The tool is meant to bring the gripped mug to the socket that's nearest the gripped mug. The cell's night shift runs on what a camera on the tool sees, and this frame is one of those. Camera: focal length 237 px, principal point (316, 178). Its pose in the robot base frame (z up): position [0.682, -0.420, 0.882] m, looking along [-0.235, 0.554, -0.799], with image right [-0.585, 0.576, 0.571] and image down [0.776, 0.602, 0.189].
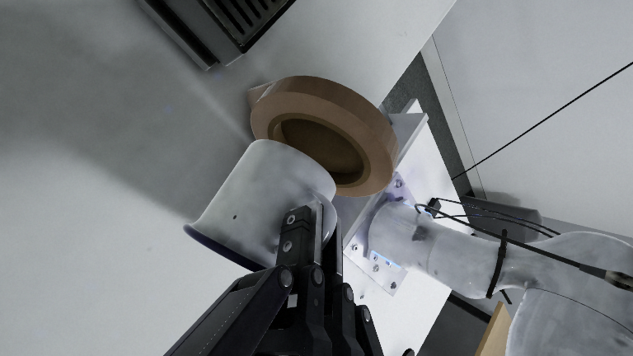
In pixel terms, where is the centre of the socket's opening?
(316, 156)
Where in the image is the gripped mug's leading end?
(295, 167)
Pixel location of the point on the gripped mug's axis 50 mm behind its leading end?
(264, 219)
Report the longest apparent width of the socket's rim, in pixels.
99 px
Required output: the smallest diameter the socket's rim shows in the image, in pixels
52 px
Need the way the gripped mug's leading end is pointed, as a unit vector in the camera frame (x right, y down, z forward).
[0.44, -0.83, 0.33]
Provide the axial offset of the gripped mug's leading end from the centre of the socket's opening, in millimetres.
15.0 mm
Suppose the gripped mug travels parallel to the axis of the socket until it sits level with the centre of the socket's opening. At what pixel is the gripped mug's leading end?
(302, 153)
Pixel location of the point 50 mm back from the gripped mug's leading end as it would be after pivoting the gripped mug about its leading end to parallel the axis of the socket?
(265, 218)
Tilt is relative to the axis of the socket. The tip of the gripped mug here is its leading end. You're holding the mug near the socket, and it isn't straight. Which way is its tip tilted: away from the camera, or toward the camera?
toward
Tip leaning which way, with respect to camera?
Toward the camera.
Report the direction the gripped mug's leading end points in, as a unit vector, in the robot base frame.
[-0.98, -0.06, -0.17]
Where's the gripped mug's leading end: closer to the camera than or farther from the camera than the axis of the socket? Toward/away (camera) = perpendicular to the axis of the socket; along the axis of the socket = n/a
Farther
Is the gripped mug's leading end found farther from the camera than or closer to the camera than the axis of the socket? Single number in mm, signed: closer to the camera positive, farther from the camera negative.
-8.4
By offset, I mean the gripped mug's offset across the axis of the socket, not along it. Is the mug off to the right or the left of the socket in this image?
The left
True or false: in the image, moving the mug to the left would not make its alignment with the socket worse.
False
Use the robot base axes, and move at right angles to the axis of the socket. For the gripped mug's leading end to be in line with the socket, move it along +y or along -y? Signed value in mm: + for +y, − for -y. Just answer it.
4.9
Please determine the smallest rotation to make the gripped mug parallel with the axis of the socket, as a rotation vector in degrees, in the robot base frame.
[1, -6, -3]
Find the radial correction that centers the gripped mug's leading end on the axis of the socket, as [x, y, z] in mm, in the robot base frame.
[-3.6, 4.9, 12.8]
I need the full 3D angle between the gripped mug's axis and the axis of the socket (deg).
7°
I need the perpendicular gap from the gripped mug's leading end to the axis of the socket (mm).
14.2 mm
